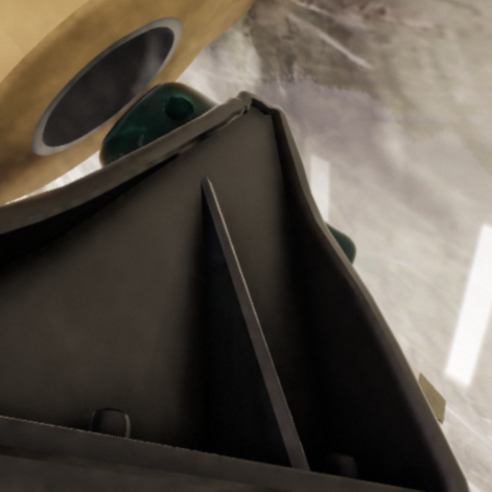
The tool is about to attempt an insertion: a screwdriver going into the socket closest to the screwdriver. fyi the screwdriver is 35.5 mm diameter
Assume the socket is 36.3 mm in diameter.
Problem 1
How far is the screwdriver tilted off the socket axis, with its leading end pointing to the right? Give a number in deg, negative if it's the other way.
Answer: -4

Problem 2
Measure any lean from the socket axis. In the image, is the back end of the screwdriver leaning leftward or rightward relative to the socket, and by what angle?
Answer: Rightward, 4°

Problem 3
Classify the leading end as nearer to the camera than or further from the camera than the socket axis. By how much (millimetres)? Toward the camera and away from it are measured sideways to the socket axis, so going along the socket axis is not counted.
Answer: 16.0 mm further

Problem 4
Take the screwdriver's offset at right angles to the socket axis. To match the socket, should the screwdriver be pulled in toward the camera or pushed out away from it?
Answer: Pulled in

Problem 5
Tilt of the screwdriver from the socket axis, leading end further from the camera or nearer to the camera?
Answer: Nearer

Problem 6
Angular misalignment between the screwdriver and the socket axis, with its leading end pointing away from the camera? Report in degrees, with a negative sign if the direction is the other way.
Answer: -5
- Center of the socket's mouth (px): (111, 89)
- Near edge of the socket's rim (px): (91, 67)
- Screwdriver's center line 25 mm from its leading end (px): (204, 184)
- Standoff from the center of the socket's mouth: 2.8 mm
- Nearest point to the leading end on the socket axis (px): (119, 98)
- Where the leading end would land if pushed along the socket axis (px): (122, 105)
